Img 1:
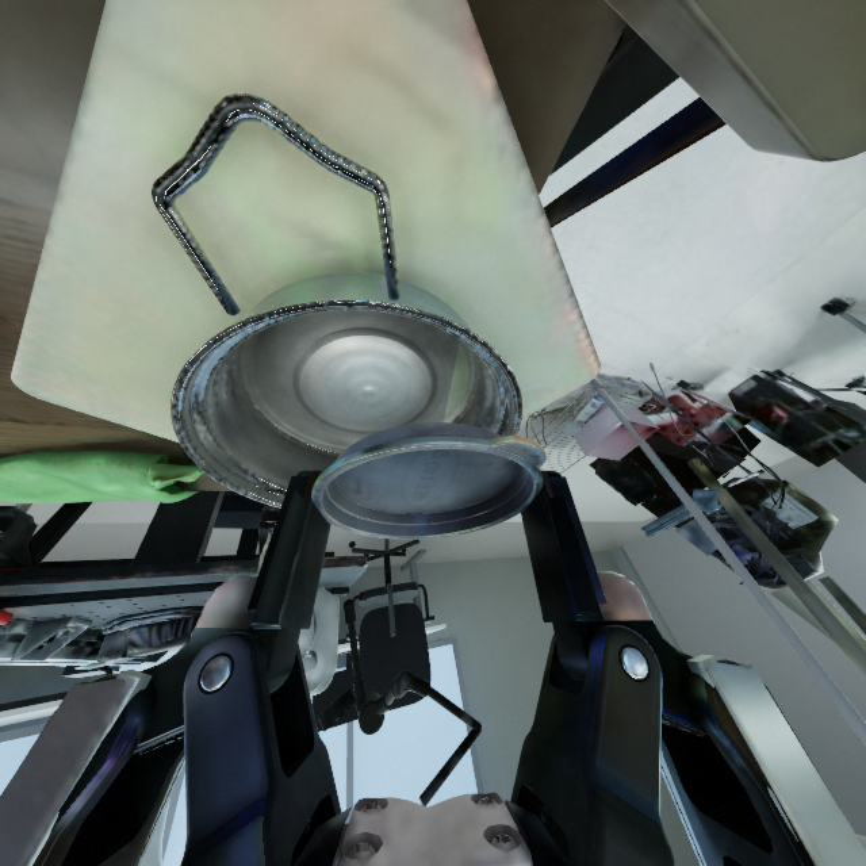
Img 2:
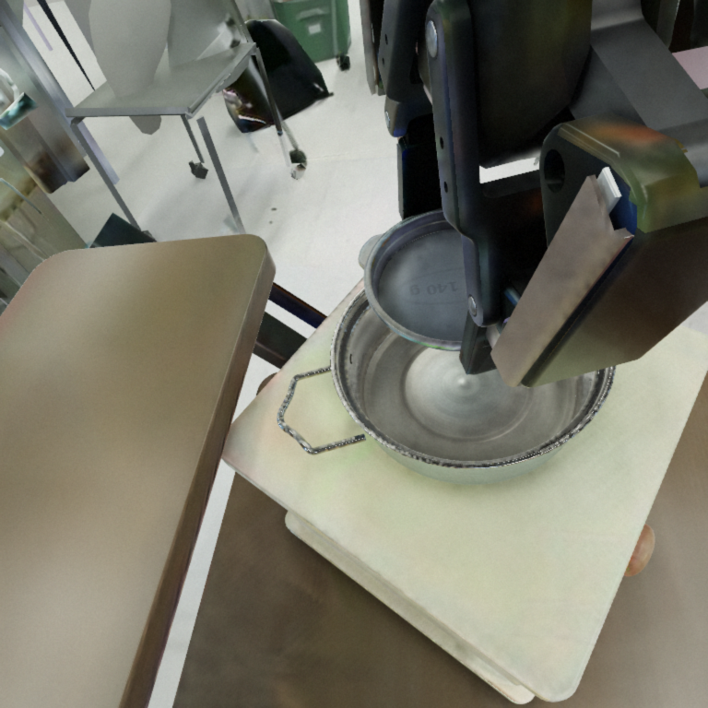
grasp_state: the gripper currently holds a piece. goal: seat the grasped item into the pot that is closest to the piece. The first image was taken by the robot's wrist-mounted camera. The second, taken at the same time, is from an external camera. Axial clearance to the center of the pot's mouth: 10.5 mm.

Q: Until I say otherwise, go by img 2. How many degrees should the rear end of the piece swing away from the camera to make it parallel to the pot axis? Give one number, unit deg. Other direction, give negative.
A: 4

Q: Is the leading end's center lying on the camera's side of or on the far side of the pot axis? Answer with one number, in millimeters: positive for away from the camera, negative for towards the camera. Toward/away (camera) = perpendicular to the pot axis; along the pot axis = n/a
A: 17.2

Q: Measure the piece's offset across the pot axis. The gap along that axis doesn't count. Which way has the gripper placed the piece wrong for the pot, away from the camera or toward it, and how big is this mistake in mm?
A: Away from the camera, 17.2 mm.

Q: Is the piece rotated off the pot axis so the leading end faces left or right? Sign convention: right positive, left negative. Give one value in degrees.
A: -3

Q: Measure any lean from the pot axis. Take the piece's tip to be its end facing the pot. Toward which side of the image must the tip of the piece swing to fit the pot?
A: Right

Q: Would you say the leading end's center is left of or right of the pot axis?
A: left
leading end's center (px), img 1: (427, 479)
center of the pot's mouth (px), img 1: (371, 452)
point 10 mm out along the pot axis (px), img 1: (372, 479)
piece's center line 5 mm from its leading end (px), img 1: (429, 493)
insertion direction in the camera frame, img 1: [-0.16, -0.78, 0.61]
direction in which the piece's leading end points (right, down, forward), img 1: [-0.08, -0.80, 0.60]
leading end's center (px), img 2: (455, 285)
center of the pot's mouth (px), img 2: (463, 339)
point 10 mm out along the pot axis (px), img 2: (463, 321)
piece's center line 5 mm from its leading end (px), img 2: (456, 276)
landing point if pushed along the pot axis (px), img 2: (456, 304)
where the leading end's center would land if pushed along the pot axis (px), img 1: (423, 452)
